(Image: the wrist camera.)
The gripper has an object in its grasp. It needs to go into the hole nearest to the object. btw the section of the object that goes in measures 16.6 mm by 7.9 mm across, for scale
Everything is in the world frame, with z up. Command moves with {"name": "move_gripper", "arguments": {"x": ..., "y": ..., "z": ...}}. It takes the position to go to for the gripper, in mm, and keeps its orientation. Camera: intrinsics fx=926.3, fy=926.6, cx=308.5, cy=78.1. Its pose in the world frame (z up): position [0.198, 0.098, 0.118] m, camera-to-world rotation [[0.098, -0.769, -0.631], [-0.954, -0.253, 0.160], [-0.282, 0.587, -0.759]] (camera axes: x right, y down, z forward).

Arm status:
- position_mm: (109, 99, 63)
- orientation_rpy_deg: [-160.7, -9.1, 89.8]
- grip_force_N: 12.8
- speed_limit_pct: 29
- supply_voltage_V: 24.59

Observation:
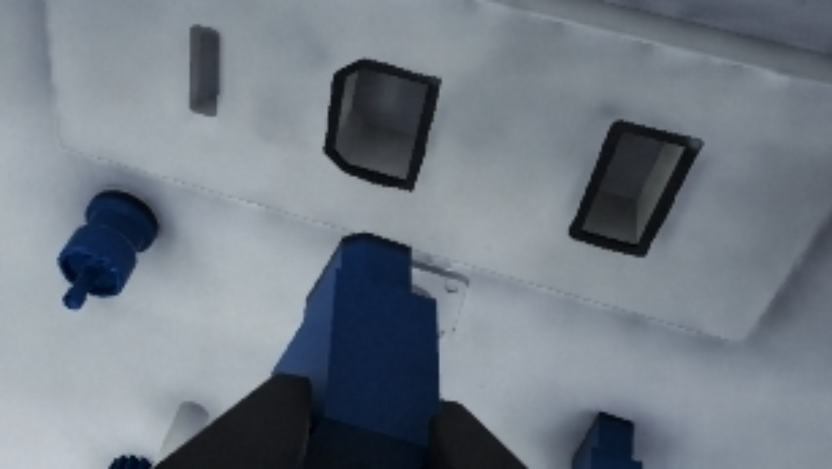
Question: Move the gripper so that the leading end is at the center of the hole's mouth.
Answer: {"name": "move_gripper", "arguments": {"x": 108, "y": 103, "z": 34}}

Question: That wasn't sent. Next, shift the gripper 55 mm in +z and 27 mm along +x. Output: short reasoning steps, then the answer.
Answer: Now at (109, 99, 63)
Move by (27, 0, 55)
x: 109 + 27 = 136
y: 99 + 0 = 99
z: 63 + 55 = 118
Final answer: {"name": "move_gripper", "arguments": {"x": 136, "y": 99, "z": 118}}

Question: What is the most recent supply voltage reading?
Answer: 24.59 V
